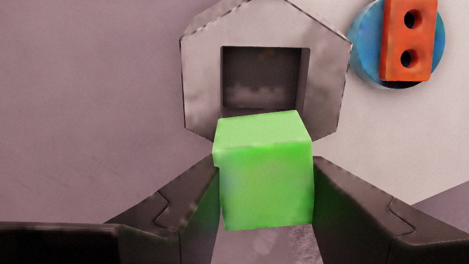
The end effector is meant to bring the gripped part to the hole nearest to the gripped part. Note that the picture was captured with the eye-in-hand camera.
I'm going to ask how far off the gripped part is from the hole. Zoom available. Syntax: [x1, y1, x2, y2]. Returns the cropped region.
[110, 0, 370, 260]
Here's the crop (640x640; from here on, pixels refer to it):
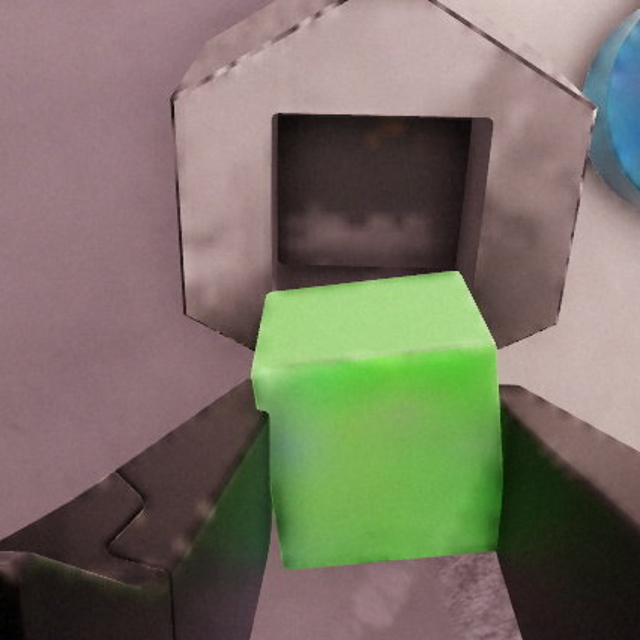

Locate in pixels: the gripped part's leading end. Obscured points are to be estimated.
[371, 368]

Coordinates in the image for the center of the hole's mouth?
[376, 219]

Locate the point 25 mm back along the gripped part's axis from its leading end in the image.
[382, 455]

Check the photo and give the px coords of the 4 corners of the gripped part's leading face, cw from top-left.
[265, 290], [459, 268], [471, 441], [291, 460]

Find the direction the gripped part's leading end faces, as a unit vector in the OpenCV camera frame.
[0.02, -0.36, 0.93]

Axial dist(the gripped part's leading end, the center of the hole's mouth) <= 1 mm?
no

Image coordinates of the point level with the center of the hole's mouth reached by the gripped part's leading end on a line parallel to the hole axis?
[369, 339]

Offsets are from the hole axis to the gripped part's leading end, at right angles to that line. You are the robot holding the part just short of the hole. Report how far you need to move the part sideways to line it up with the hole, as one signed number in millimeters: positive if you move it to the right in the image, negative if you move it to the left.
+2.9 mm

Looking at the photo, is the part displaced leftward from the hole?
Yes

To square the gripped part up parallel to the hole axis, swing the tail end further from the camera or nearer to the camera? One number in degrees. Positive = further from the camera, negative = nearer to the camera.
+8

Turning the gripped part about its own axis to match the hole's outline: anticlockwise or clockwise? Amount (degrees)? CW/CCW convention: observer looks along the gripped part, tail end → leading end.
clockwise, 8°

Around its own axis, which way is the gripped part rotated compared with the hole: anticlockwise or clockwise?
anticlockwise

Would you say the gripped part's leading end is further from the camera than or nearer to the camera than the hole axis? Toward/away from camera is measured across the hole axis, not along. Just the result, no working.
further

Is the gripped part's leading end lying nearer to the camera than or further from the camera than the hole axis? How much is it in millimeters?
further, 19.4 mm

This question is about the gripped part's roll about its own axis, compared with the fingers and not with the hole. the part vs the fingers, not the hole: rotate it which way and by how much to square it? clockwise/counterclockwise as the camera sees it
clockwise, 8°

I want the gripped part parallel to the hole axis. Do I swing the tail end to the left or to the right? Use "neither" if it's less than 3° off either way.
neither
